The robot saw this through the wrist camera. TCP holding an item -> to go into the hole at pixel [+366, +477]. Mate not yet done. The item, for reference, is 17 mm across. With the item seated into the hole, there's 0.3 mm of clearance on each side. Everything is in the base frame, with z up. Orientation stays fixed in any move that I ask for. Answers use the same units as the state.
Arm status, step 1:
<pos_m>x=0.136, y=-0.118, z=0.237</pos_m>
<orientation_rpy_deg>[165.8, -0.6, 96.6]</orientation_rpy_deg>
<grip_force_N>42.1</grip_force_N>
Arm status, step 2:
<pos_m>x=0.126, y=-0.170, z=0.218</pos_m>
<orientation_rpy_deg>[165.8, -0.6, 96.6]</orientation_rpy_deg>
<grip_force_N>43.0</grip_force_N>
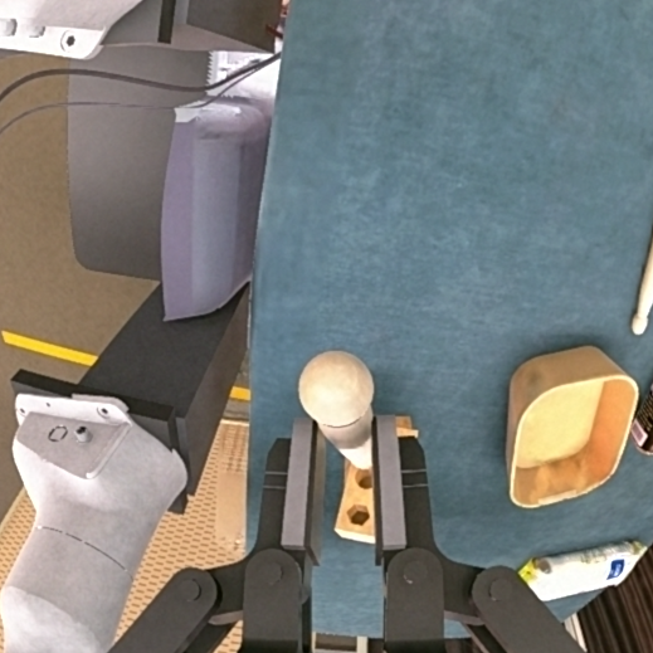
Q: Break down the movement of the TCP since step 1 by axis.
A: x=-0.010, y=-0.052, z=-0.019
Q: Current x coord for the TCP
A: 0.126
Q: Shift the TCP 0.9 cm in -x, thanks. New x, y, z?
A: x=0.117, y=-0.170, z=0.218
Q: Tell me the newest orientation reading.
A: [165.8, -0.6, 96.6]
